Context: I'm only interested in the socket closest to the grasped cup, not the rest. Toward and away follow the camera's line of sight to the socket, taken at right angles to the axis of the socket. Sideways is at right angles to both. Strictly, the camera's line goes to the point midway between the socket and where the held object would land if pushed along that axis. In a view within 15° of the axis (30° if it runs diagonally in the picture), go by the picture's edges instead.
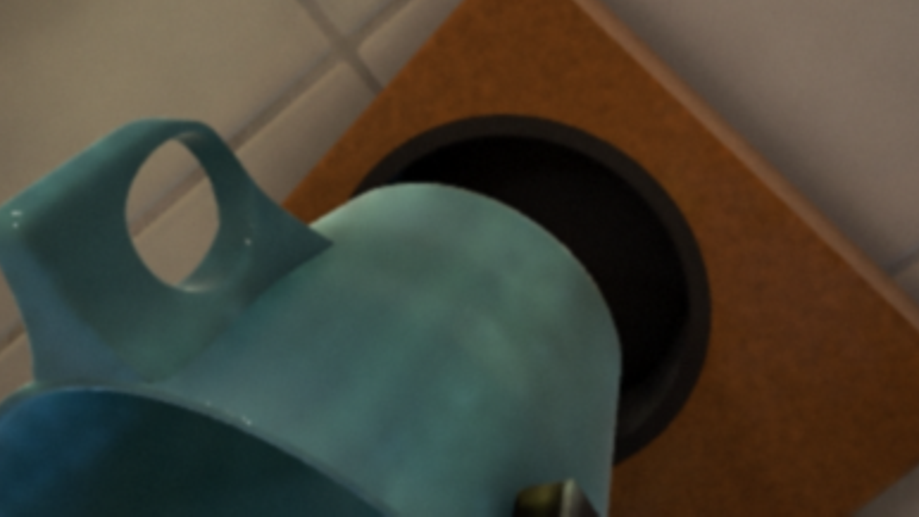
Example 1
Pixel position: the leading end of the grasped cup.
(465, 315)
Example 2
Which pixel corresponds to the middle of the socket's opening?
(510, 306)
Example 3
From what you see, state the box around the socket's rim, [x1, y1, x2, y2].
[344, 135, 689, 465]
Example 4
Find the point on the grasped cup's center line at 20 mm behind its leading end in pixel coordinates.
(419, 387)
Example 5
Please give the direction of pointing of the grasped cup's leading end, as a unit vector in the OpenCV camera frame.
[0.41, -0.53, 0.74]
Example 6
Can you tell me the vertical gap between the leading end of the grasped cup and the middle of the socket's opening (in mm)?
22.9
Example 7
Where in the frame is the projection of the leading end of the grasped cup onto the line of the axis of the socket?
(488, 350)
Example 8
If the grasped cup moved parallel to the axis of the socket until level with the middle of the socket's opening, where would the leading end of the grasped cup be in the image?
(489, 275)
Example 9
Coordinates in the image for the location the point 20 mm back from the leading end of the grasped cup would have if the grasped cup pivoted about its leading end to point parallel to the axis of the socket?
(440, 358)
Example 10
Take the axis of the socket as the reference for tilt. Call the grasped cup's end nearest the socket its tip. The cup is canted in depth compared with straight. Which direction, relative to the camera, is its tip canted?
Toward the camera
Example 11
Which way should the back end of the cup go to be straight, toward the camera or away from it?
Toward the camera, by 23°.
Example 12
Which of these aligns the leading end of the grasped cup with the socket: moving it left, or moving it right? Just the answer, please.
right
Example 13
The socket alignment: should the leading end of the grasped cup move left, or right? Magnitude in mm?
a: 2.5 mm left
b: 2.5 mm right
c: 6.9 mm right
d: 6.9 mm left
c
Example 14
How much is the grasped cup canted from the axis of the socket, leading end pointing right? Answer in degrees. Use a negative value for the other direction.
+2
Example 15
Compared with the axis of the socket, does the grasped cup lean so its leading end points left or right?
right
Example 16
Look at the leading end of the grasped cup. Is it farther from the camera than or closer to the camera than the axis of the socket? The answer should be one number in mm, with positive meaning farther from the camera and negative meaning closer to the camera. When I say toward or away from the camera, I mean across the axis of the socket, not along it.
-3.9
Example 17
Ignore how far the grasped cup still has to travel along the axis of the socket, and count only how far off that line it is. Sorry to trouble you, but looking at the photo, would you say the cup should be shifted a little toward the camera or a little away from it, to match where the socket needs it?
away
